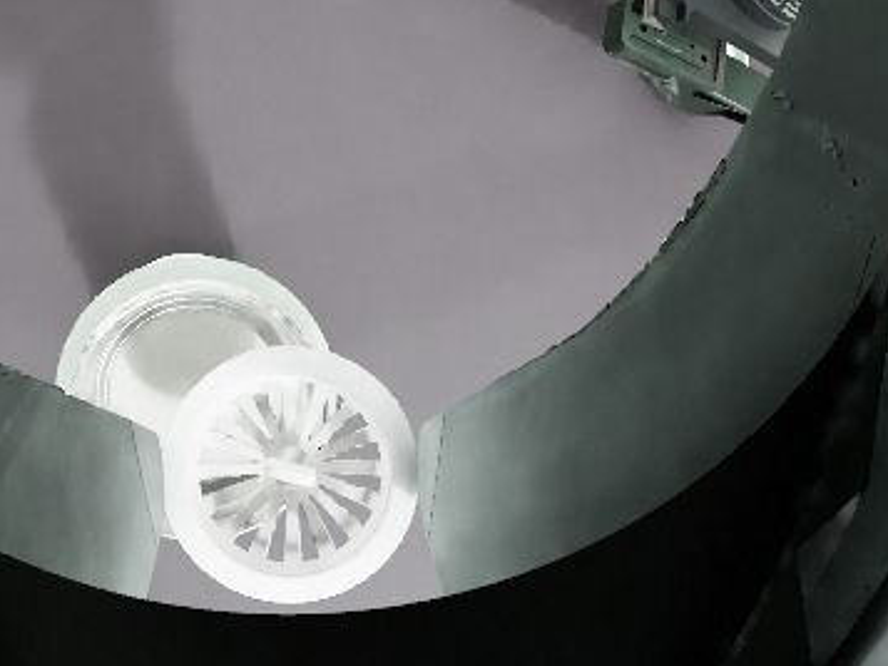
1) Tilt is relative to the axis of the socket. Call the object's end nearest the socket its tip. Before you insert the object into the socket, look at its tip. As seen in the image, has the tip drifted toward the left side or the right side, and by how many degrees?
The right side, 6 degrees
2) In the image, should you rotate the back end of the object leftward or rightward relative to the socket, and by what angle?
Rightward, 6°
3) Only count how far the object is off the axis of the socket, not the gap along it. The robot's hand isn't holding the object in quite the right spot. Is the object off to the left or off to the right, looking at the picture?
It's off to the right.
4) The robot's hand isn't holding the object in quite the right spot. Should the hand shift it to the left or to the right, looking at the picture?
It should shift it to the left.
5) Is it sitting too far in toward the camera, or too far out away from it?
Too far out away from it
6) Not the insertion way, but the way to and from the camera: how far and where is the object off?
12.9 mm too far from the camera
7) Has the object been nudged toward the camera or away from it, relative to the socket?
Away from it
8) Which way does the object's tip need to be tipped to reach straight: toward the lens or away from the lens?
Toward the lens, by 15°.
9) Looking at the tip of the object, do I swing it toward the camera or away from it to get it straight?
Toward
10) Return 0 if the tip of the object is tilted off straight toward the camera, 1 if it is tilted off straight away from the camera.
1
